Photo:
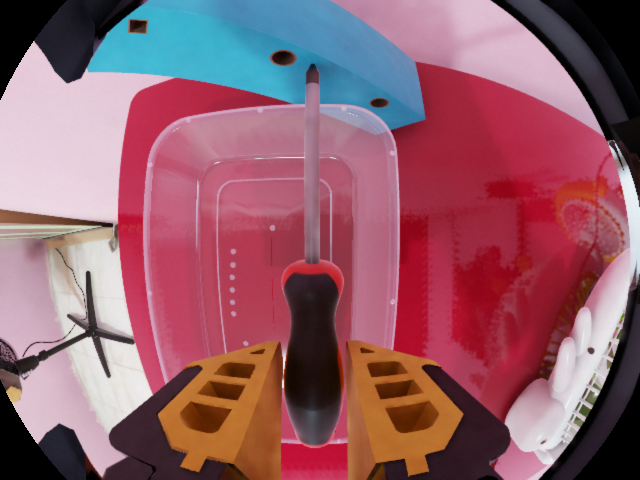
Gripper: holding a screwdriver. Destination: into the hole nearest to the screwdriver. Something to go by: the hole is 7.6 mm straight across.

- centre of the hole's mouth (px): (283, 58)
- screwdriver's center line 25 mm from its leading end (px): (312, 128)
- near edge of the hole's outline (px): (283, 51)
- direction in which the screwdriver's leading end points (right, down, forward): [0.00, -0.99, -0.15]
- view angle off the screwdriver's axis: 57 degrees
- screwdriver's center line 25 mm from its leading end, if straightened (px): (311, 124)
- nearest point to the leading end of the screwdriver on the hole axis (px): (283, 59)
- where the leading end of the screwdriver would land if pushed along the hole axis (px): (312, 63)

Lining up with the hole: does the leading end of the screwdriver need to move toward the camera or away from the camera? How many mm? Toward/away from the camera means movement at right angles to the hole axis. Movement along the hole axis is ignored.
2.2 mm toward

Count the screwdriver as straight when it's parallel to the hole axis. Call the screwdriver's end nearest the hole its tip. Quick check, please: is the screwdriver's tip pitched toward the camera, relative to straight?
Yes

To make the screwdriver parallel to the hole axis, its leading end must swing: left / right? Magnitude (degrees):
1 degree right
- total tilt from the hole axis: 7 degrees
